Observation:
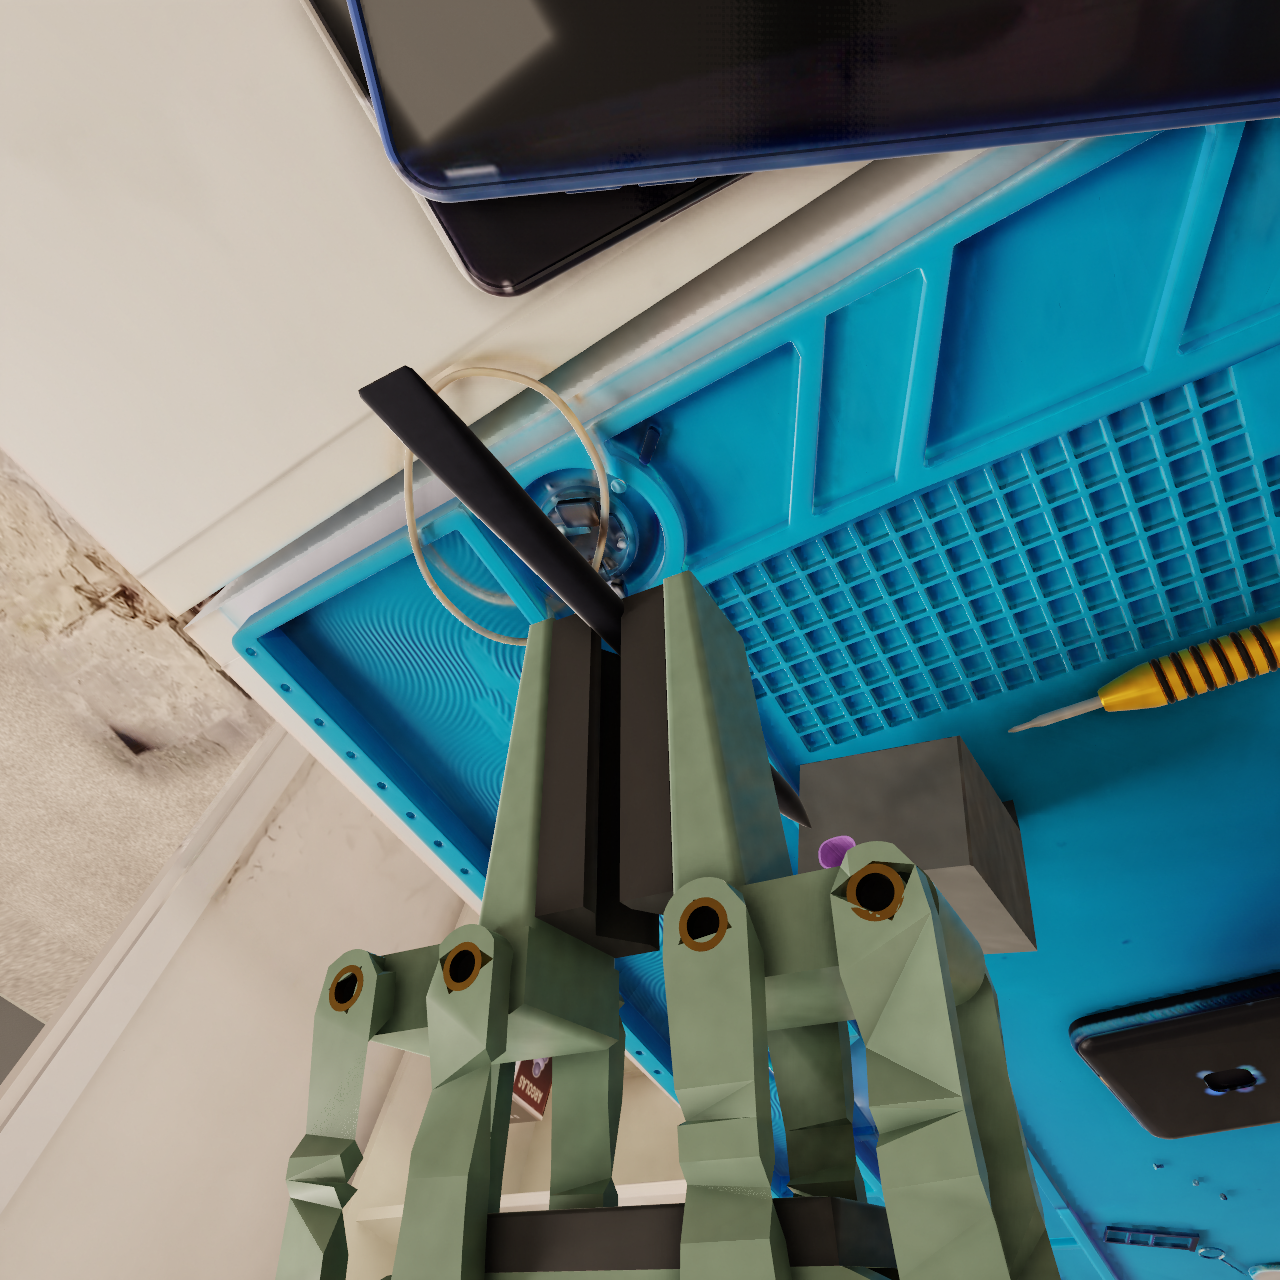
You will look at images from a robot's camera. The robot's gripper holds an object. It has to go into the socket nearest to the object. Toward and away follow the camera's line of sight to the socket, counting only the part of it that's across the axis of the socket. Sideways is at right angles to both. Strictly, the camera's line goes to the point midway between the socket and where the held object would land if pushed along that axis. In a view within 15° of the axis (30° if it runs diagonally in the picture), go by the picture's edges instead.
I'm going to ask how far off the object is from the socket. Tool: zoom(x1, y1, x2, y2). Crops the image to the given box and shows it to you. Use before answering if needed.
zoom(720, 780, 870, 930)
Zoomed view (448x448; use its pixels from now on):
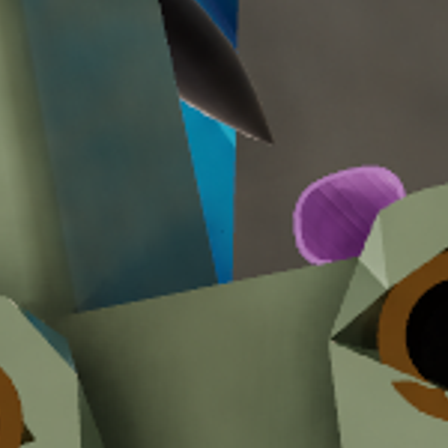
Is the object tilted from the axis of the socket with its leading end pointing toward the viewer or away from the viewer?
away
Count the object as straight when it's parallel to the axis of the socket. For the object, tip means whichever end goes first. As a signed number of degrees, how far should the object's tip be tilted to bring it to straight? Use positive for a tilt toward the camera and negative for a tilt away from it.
+6°
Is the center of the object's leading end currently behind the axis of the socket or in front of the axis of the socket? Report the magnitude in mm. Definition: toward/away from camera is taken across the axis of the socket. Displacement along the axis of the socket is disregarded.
behind, 2.8 mm
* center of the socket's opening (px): (350, 216)
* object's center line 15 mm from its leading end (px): (202, 70)
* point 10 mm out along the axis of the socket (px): (299, 164)
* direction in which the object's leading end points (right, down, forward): [0.48, 0.51, 0.71]
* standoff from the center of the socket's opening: 10.8 mm
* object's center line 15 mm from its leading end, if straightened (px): (188, 58)
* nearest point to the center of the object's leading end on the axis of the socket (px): (295, 160)
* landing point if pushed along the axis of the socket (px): (325, 197)
